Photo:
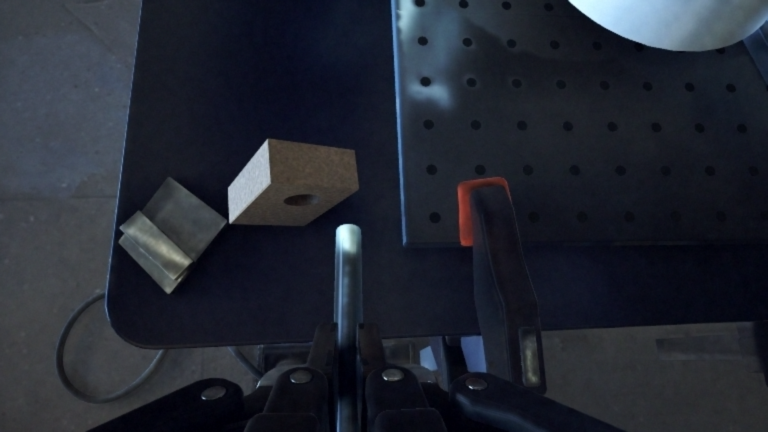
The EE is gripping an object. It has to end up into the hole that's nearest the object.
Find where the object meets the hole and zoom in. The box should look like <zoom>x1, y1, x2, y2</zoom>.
<zoom>240, 120, 430, 310</zoom>
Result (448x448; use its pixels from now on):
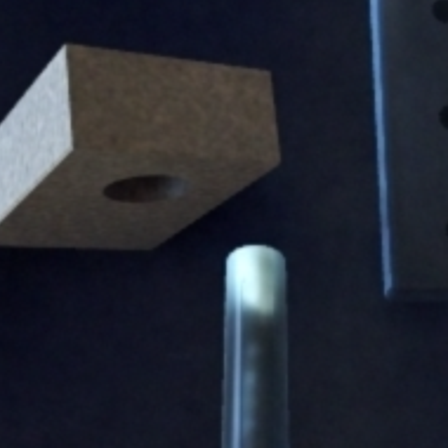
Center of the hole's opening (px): (146, 189)
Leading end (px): (255, 260)
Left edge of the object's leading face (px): (226, 260)
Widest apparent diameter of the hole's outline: 88 px
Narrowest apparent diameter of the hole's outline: 27 px
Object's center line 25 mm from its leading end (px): (255, 392)
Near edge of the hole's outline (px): (143, 175)
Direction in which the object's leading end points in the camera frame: [-0.04, -0.80, 0.59]
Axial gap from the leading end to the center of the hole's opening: 17.0 mm
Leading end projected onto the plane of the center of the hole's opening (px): (245, 166)
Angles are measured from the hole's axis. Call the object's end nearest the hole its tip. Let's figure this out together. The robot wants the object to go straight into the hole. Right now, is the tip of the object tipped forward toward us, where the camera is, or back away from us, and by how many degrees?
Back away from us, 21 degrees.
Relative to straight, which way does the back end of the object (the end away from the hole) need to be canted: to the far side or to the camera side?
Far side
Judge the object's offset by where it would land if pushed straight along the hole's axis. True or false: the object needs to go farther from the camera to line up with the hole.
True
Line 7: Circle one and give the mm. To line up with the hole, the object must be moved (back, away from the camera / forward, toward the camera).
Back, away from the camera, 8.2 mm
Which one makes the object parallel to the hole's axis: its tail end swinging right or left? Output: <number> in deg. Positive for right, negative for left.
6
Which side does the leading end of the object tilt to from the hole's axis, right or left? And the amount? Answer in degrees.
Right, 6 degrees
